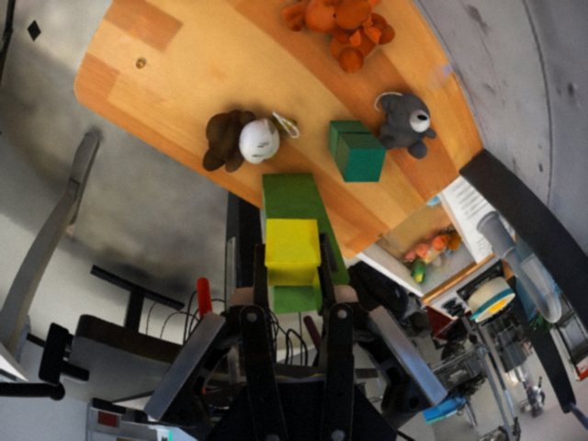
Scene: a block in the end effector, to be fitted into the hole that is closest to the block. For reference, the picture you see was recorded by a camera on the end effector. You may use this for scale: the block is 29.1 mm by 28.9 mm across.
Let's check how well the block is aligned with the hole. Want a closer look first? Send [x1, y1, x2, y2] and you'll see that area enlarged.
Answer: [220, 190, 370, 340]
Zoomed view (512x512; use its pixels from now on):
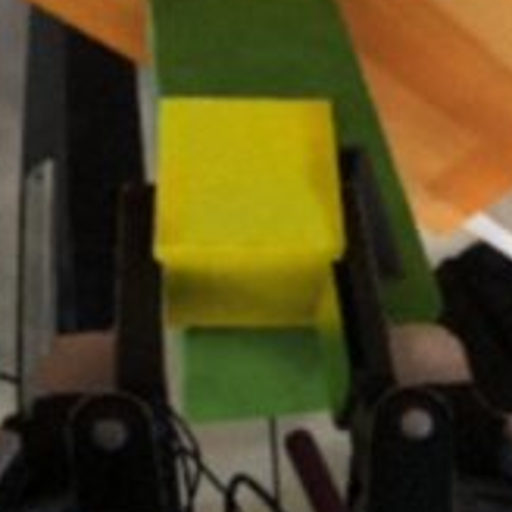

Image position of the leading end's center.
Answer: (239, 256)

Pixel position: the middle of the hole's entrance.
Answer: (297, 214)

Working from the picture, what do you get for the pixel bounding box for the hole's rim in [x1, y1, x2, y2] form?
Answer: [204, 149, 398, 291]

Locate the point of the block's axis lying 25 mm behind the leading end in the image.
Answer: (246, 183)

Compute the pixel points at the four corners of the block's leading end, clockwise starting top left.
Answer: (163, 190), (311, 191), (321, 326), (159, 326)

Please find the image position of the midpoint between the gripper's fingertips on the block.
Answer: (241, 213)

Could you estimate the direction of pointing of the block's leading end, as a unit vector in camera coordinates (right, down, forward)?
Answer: [-0.06, 0.62, 0.78]

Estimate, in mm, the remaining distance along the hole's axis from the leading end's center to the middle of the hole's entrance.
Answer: 4.5 mm

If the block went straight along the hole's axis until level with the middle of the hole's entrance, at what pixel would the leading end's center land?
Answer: (238, 270)

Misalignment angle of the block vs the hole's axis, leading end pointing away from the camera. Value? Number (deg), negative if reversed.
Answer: +9

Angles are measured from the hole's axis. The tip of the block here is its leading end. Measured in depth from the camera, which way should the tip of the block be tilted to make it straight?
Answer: Toward the camera

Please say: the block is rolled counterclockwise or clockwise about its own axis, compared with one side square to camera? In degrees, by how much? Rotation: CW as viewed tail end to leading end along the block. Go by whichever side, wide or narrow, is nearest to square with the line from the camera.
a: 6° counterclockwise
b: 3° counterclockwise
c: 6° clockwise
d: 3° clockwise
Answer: a

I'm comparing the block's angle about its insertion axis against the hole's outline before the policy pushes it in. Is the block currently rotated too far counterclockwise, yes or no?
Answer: No.

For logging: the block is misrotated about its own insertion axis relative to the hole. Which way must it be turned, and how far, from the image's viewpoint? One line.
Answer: counterclockwise 6 degrees

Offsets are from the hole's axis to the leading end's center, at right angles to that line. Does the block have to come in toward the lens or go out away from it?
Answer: out
